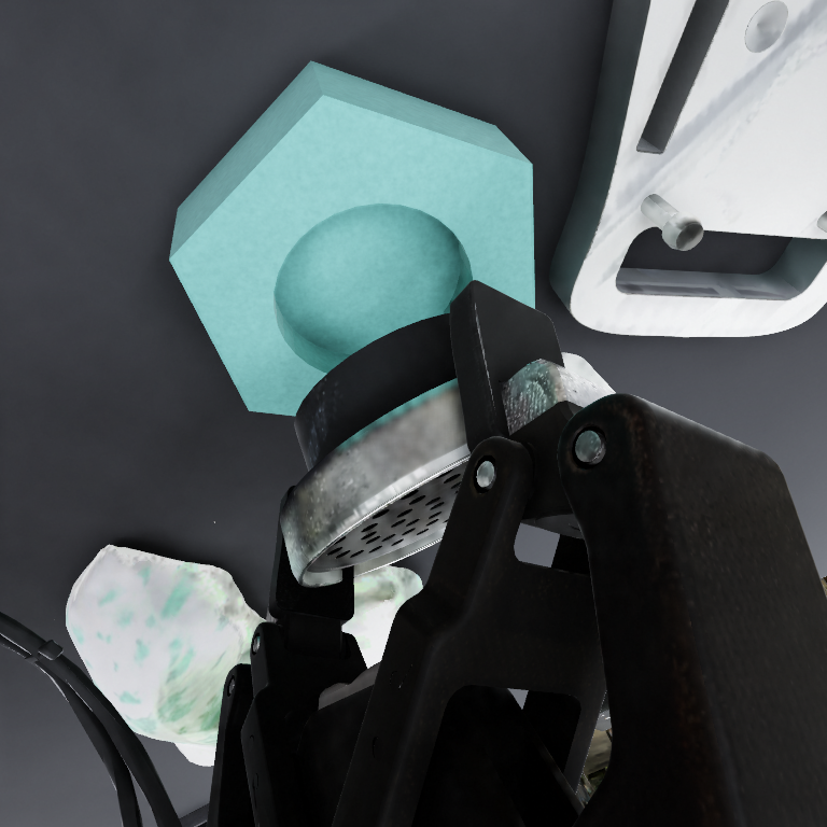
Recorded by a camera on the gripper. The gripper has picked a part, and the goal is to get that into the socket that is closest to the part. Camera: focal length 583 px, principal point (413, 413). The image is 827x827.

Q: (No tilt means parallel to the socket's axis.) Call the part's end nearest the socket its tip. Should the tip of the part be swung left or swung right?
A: It should be swung right.
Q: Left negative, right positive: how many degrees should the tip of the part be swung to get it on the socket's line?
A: 11°
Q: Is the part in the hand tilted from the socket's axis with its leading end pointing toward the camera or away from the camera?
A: Toward
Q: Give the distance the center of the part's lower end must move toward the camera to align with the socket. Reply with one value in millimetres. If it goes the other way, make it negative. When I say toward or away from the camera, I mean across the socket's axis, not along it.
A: -3.2
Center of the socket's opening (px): (375, 301)
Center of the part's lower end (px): (400, 384)
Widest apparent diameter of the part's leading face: 231 px
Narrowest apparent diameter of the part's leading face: 89 px
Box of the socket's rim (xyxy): [273, 204, 472, 379]
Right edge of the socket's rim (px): (472, 271)
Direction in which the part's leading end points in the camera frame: [-0.45, -0.83, 0.33]
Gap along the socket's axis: 46.4 mm
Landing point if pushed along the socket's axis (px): (372, 293)
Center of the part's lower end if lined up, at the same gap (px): (403, 392)
